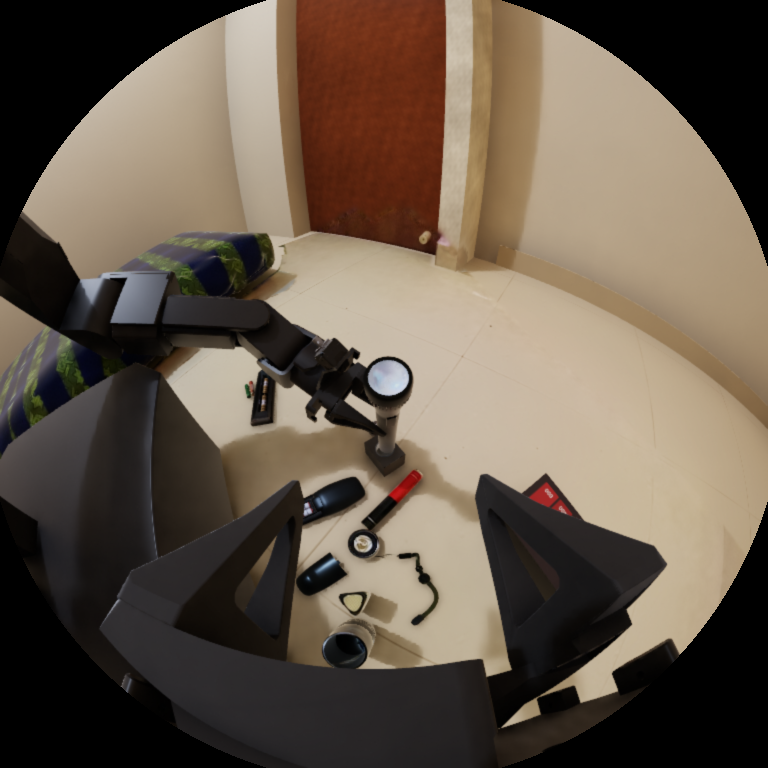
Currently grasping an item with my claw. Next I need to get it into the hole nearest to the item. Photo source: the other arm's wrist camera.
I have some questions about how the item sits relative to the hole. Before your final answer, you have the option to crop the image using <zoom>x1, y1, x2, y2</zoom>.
<zoom>340, 380, 440, 480</zoom>
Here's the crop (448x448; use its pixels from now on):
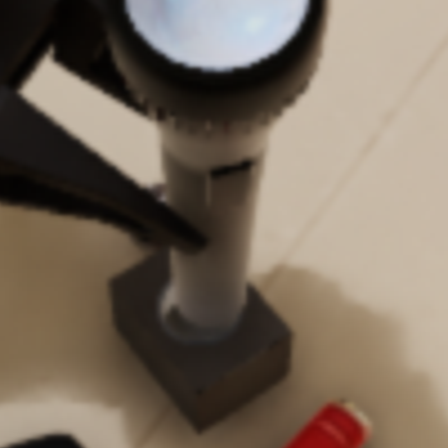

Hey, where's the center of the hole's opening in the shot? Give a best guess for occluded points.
[200, 307]

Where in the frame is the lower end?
[209, 293]

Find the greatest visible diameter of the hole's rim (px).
77 px

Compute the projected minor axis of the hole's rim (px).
66 px

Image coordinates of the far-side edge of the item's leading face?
[209, 259]

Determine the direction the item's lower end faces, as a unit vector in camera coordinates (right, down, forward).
[0.00, 0.46, 0.89]

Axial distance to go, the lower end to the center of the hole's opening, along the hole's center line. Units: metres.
Hard to tell from this far: roughly 0.0000 to 0.0100 m. A closer look would help.

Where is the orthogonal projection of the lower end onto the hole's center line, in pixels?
[200, 302]

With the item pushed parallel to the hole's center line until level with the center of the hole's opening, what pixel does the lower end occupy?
[209, 298]

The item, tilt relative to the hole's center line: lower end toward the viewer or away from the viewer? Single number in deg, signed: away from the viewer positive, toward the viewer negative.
+15

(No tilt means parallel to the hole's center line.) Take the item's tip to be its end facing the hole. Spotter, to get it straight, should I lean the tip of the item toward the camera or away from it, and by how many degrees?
Toward the camera, 15°

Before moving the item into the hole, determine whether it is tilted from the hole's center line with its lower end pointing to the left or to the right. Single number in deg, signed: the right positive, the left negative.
0

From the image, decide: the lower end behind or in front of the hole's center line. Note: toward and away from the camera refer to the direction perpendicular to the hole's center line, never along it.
behind

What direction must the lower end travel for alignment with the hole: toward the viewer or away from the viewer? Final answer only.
toward
